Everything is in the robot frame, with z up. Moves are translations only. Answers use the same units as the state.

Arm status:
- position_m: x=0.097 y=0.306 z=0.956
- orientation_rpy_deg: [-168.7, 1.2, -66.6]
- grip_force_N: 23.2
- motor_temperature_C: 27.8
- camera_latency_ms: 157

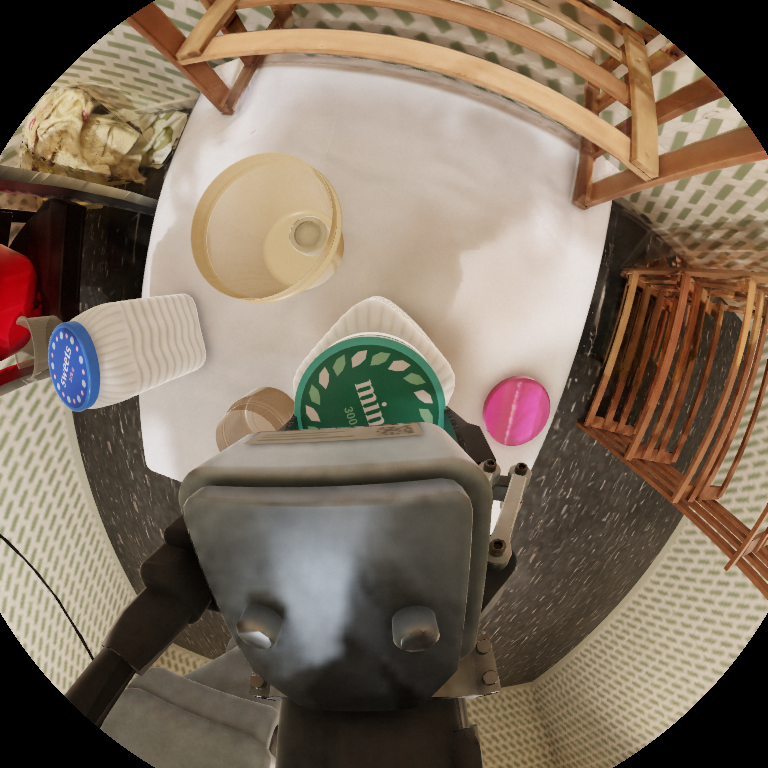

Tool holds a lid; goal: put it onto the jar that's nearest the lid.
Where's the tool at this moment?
x=0.097 y=0.306 z=0.956

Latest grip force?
23.2 N
